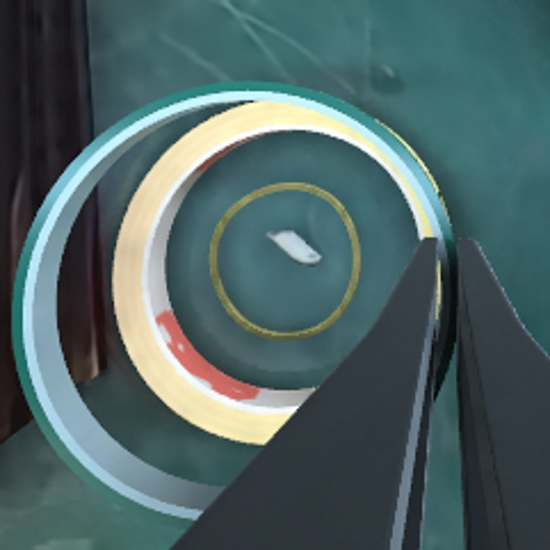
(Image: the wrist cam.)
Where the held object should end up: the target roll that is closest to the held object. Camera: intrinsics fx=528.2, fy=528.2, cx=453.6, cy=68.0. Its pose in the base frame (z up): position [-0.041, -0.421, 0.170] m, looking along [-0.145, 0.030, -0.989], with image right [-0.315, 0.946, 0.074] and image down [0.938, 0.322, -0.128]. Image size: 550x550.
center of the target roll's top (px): (287, 264)
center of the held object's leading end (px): (253, 288)
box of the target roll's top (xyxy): [111, 96, 454, 445]
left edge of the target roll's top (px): (111, 267)
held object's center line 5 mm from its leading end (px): (245, 296)
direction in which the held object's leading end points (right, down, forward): [-0.07, 0.08, 0.99]
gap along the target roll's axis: 4.43 cm
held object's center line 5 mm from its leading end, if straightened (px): (245, 295)
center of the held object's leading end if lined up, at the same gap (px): (234, 317)
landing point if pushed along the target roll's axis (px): (300, 244)
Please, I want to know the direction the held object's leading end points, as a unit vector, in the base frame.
[-0.04, -0.01, -1.00]
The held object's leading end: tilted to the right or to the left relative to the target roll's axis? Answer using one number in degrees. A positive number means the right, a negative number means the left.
0.2
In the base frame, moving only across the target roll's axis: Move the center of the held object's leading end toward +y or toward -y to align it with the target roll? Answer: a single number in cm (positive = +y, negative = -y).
-0.14
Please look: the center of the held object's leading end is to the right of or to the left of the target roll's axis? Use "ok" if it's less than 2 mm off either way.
right
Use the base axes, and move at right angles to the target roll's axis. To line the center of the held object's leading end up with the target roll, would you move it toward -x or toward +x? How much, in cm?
+x, 0.63 cm
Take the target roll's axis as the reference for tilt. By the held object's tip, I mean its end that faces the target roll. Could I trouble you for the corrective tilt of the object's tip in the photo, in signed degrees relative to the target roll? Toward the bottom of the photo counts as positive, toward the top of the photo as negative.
+2.6°
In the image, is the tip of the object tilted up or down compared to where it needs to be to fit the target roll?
up
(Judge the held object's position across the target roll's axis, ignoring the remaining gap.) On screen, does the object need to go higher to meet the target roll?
No
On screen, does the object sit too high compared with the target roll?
Yes
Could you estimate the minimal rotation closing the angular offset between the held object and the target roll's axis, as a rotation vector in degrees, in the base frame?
[1, -3, 0]
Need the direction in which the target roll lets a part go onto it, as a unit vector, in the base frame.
[0.00, 0.00, -1.00]
